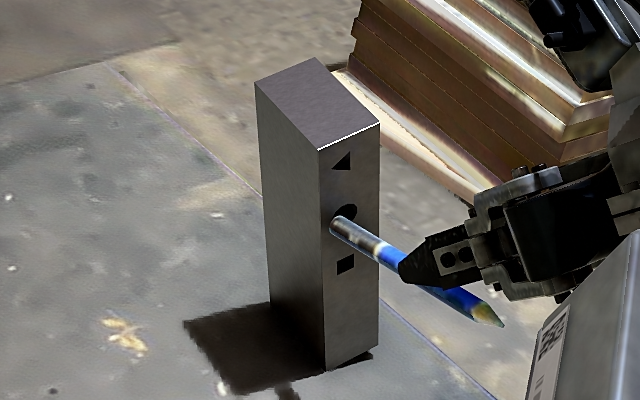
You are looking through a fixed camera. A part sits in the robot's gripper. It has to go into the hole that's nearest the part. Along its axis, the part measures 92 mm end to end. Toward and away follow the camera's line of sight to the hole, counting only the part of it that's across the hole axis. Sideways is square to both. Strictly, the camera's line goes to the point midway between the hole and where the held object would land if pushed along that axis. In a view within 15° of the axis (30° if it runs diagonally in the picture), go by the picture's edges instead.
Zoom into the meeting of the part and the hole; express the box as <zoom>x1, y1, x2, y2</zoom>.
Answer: <zoom>290, 190, 400, 300</zoom>
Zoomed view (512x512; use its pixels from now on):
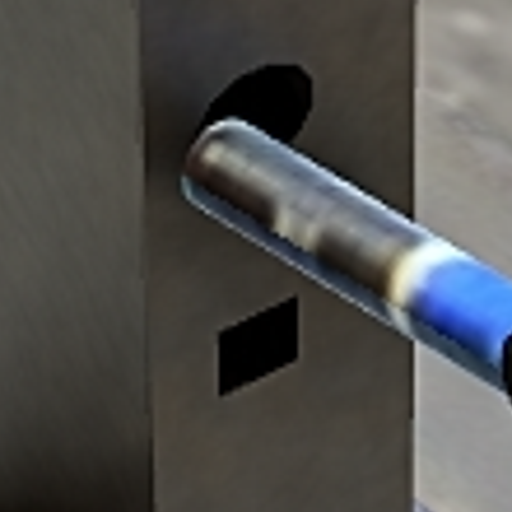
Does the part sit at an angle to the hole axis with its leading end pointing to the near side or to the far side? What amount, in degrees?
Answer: far side, 5°
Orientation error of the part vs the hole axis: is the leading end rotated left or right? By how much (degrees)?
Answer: left, 13°
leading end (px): x=219, y=162
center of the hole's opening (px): x=254, y=119
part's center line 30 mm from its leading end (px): x=454, y=305
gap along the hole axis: 1.7 mm
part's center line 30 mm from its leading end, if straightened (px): x=414, y=378
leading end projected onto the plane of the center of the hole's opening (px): x=208, y=151
